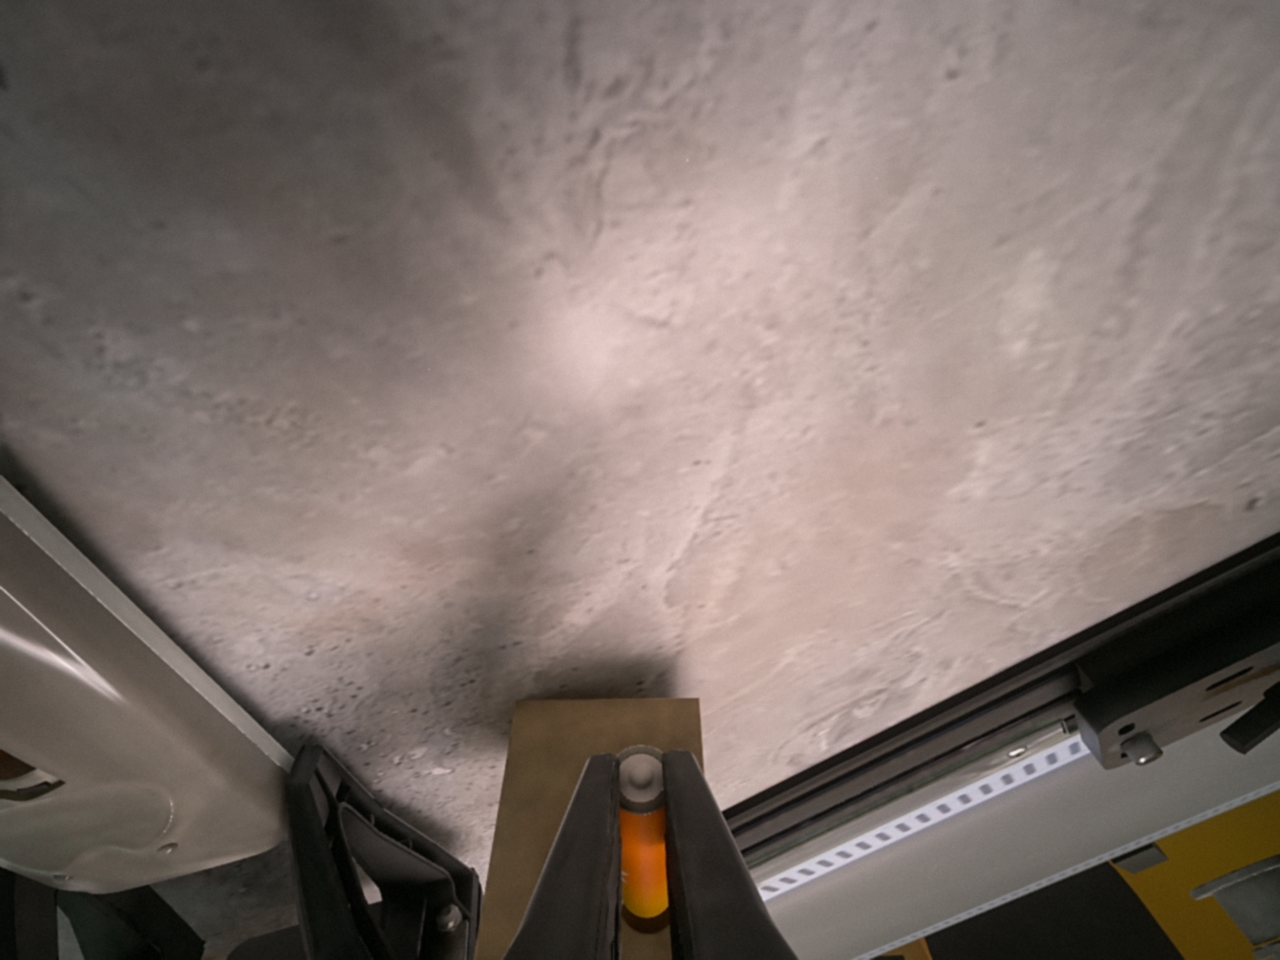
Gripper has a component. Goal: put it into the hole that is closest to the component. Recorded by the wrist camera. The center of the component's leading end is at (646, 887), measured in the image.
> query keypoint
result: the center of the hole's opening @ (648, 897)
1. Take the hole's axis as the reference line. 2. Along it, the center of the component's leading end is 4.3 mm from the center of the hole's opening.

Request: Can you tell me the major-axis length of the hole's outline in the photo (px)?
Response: 72
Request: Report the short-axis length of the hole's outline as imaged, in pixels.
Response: 61
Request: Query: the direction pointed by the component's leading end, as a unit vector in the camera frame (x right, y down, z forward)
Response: [0.03, 0.78, 0.62]
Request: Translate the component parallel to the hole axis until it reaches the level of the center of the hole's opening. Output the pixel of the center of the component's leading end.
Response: (647, 894)
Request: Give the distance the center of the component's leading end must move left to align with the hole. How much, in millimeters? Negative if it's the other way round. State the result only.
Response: -0.1
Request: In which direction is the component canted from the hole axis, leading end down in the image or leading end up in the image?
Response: Down
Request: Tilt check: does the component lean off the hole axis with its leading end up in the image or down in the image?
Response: Down
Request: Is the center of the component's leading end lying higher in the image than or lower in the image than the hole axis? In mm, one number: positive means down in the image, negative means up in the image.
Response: -0.5
